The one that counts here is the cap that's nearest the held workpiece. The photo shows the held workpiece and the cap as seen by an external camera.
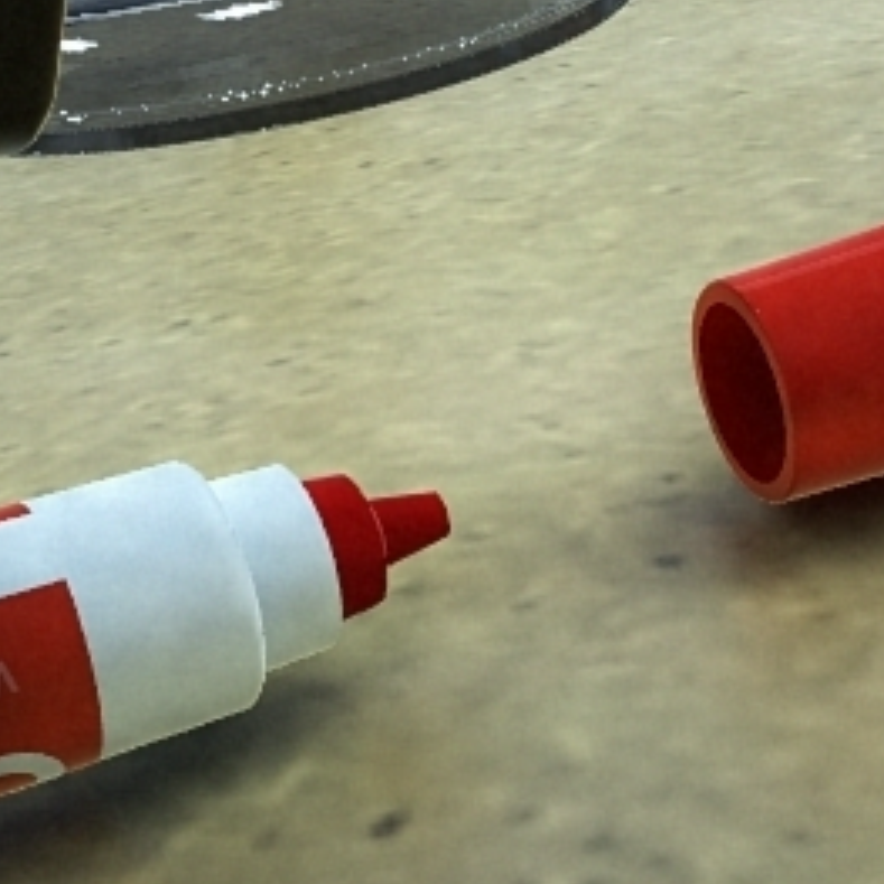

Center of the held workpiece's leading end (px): (439, 514)
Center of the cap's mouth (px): (741, 393)
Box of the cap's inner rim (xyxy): [699, 302, 786, 483]
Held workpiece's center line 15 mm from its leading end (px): (229, 579)
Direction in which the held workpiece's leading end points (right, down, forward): [0.87, -0.26, 0.42]
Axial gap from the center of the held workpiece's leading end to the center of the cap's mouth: 24.1 mm
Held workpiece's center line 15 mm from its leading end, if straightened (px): (221, 580)
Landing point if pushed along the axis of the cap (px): (762, 415)
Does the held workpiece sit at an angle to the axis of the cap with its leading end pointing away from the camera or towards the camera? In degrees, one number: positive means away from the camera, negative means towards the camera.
9
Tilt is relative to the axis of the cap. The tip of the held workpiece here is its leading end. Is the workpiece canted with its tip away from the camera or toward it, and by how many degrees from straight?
Tip away from the camera, 9°
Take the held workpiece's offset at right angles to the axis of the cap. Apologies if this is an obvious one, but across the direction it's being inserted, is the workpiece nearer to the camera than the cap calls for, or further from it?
nearer
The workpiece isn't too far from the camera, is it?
No, it isn't.
